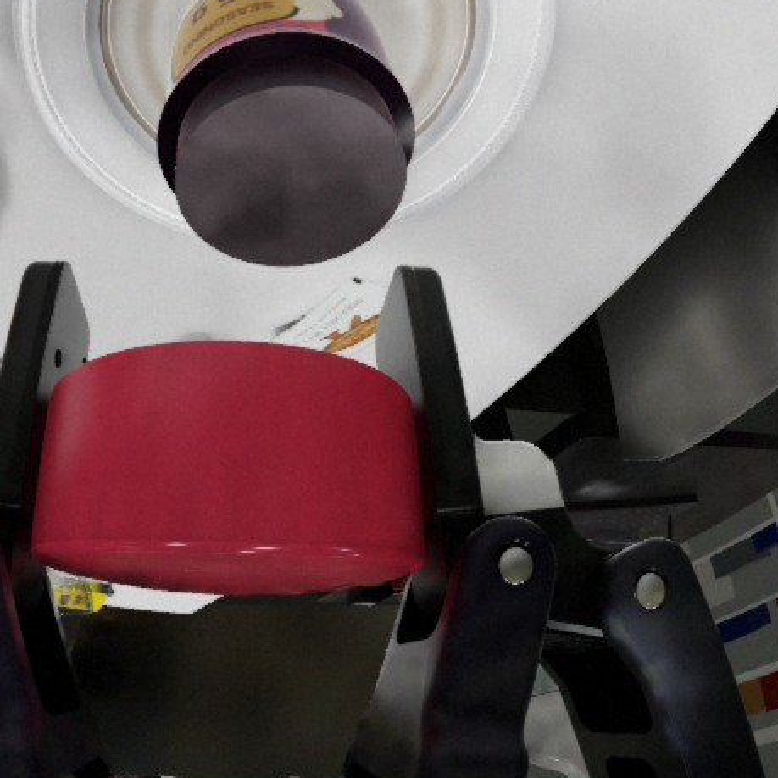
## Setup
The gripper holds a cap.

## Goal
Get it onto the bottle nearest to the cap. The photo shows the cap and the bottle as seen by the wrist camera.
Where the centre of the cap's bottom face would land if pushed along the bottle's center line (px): x=229, y=209
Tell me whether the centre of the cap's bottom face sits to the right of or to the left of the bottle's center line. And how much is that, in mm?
11.5 mm left
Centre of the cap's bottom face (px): x=230, y=423
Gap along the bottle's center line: 43.6 mm
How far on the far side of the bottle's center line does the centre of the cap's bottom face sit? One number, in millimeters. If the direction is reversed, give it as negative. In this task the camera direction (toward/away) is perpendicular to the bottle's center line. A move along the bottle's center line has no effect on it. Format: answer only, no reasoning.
+4.5
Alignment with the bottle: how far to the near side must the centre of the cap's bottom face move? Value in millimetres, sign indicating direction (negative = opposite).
+4.5
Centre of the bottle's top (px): x=291, y=187
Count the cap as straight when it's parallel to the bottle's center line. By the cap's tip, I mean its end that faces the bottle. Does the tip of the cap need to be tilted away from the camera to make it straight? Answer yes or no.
yes
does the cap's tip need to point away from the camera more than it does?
yes
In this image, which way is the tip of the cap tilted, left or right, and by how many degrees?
Right, 2 degrees
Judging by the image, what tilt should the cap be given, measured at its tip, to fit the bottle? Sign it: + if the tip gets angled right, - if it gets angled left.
-2°
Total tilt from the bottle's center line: 7 degrees
